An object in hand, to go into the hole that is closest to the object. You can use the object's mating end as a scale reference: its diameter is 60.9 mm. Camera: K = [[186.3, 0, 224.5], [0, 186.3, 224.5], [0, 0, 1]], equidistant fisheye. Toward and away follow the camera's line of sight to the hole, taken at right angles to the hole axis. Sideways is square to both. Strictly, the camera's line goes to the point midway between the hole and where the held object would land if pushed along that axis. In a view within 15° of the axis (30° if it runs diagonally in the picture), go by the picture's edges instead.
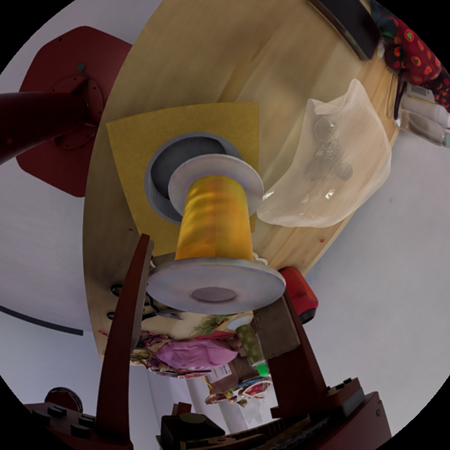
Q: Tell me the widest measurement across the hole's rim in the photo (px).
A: 95 px
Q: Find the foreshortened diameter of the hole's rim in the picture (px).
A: 84 px
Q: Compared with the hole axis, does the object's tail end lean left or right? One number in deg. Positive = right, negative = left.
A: -21
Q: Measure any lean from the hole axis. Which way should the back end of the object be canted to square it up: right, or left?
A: It should be canted right.
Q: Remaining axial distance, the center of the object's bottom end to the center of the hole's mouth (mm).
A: 15 mm
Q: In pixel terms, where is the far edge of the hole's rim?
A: (215, 217)
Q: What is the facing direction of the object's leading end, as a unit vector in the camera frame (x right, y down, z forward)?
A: [-0.01, -0.76, 0.65]
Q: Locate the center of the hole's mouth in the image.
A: (196, 183)
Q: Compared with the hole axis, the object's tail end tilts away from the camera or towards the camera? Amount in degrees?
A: Away, 6 degrees
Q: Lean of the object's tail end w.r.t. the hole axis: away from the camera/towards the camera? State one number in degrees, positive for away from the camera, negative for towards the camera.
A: 6
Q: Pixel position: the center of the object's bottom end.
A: (215, 194)
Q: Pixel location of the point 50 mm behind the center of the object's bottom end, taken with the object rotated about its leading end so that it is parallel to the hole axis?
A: (246, 246)
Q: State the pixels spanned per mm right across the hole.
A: 1.4
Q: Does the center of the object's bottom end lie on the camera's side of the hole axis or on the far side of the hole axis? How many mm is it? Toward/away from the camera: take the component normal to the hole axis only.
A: Far side, 6 mm
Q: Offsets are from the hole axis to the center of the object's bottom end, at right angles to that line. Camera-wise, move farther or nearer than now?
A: Nearer
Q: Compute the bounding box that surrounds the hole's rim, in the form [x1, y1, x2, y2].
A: [148, 136, 241, 222]
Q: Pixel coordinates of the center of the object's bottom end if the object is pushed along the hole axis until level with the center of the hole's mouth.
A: (209, 185)
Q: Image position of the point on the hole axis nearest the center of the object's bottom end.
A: (201, 193)
